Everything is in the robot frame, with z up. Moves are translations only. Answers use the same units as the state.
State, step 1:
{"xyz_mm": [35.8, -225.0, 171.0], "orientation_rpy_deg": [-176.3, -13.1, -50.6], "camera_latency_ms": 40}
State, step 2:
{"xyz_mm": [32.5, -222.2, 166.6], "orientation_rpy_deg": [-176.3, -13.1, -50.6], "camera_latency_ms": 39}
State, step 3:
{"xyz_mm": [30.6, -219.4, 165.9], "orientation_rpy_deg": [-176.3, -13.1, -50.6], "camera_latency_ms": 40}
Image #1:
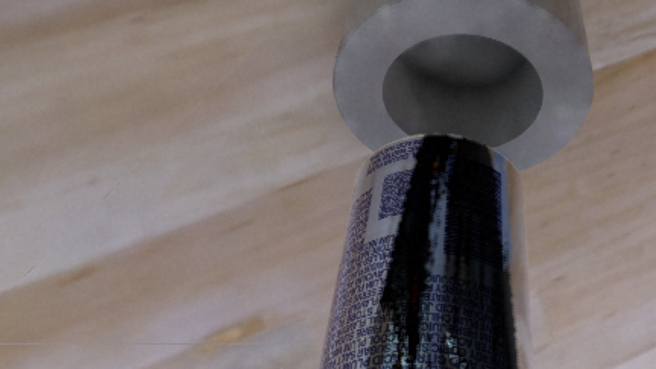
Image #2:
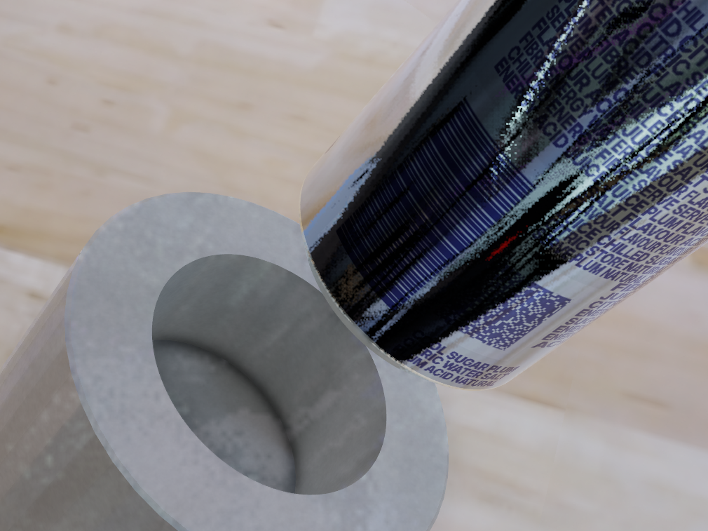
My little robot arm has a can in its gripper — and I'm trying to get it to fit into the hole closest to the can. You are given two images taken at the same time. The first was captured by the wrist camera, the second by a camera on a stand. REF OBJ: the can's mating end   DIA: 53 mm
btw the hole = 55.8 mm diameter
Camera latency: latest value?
40 ms
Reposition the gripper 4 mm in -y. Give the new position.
[30.6, -223.4, 165.9]
